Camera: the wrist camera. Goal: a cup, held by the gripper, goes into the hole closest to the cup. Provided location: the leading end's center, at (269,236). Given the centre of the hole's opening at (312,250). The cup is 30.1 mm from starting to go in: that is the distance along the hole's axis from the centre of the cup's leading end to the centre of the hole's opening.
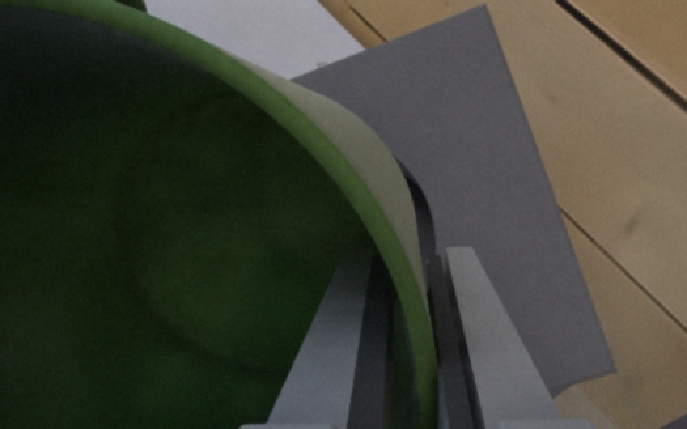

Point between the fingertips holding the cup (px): (409,290)
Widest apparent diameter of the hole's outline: 250 px
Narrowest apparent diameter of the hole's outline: 233 px
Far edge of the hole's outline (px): (208,210)
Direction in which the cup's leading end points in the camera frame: [-0.02, -0.24, 0.97]
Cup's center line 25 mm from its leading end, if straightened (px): (217,216)
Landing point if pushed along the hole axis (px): (313,252)

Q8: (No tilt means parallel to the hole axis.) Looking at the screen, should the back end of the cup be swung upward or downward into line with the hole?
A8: upward

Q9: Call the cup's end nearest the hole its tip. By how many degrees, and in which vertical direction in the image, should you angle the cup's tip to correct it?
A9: 15.3° down

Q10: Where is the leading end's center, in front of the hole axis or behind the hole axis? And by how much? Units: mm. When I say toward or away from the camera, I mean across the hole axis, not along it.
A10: 1 mm in front

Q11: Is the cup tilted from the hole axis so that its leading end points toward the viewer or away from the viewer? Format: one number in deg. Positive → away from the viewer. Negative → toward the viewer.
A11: +18.4

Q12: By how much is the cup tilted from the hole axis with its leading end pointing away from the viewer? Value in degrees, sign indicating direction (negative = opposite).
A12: +18.4
